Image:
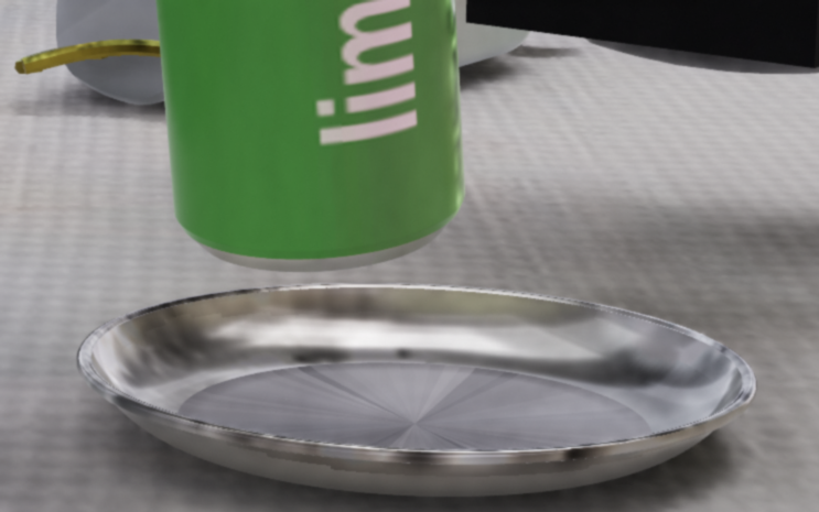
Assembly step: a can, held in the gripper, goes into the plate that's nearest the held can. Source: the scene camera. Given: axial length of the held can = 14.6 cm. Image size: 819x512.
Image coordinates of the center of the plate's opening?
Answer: (416, 359)
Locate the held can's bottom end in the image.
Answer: (321, 228)
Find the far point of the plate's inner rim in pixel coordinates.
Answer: (415, 286)
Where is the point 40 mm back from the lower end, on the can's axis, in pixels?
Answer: (308, 32)
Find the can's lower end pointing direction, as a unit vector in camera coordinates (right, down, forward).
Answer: [0.05, 0.93, 0.36]
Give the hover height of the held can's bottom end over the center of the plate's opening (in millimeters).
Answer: 27.8 mm
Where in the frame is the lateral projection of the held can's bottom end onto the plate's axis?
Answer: (422, 223)
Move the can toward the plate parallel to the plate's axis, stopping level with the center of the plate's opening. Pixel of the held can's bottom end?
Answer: (316, 365)
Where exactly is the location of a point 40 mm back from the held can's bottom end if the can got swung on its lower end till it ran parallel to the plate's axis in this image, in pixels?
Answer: (329, 26)
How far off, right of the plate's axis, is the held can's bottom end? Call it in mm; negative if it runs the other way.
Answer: -19.9
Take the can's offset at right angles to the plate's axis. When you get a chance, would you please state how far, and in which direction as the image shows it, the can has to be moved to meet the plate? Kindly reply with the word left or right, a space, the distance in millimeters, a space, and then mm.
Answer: right 19.9 mm
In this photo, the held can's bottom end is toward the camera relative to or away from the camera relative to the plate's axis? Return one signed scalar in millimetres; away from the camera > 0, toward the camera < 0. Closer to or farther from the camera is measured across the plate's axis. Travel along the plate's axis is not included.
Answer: -8.3
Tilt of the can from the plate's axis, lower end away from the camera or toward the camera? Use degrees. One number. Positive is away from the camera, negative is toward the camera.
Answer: 8
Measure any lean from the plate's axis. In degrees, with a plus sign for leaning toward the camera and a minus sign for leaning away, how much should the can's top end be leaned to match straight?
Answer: -8°
